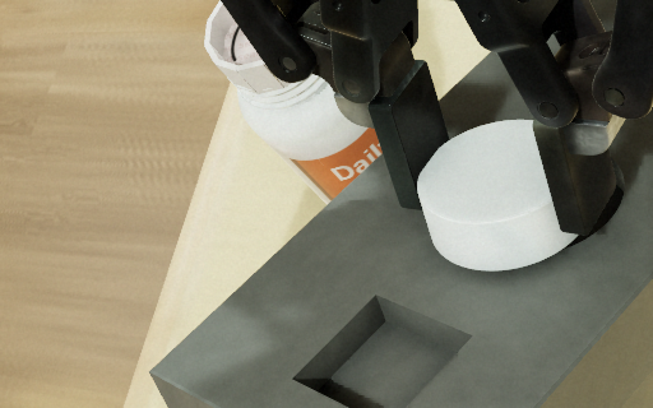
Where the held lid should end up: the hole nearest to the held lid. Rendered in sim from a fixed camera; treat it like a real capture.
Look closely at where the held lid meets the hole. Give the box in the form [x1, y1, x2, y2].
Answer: [293, 20, 653, 380]
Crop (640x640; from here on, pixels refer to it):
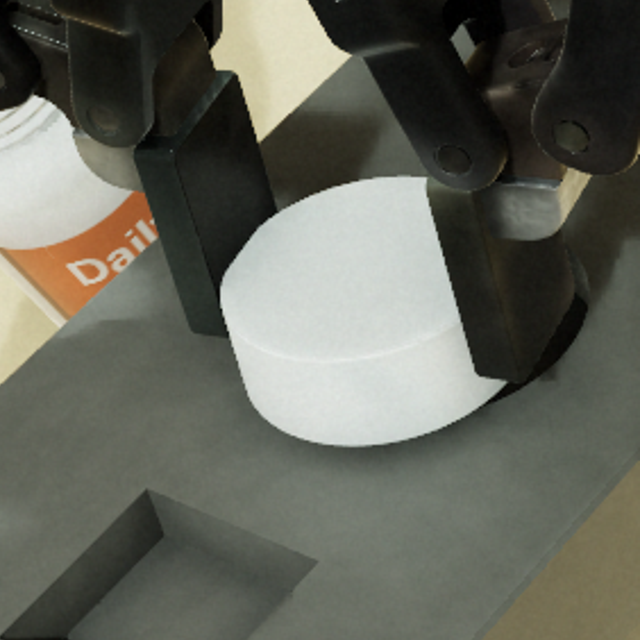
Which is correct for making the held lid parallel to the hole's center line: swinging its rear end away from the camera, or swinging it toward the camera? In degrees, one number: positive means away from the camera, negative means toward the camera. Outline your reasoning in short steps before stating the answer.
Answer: If it were straight, the held lid would be seen about 50° from end-on
It's seen about 52° from end-on
Its rear end leans 52 - 50 = 2° away from the camera, so its leading end points toward the camera
=> -2
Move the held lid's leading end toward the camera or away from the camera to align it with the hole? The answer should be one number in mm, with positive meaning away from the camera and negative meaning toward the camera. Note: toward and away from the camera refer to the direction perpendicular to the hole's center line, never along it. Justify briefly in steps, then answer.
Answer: Leading end at [386, 349], hole at [433, 314]
Gap along the axis ≈ 1.6 mm
Pushed straight in, it lands at [388, 357]
Its miss has a component of 29.3 px toward the camera
Scale that way ≈ 4.14 px/mm
Offset = 29.3 / 4.14 = 7.1 mm
=> +7.1
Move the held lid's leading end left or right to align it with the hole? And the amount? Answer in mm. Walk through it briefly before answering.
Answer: Leading end at [386, 349], hole at [433, 314]
Gap along the axis ≈ 1.6 mm
Pushed straight in, it lands at [388, 357]
Its miss has a component of 55.0 px left
Scale that way ≈ 6.56 px/mm
Offset = 55.0 / 6.56 = 8.4 mm
=> Right, 8.4 mm
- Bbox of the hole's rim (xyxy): [283, 215, 589, 420]
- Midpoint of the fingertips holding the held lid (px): [384, 325]
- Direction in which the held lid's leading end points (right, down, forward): [0.28, 0.76, 0.58]
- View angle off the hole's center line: 51°
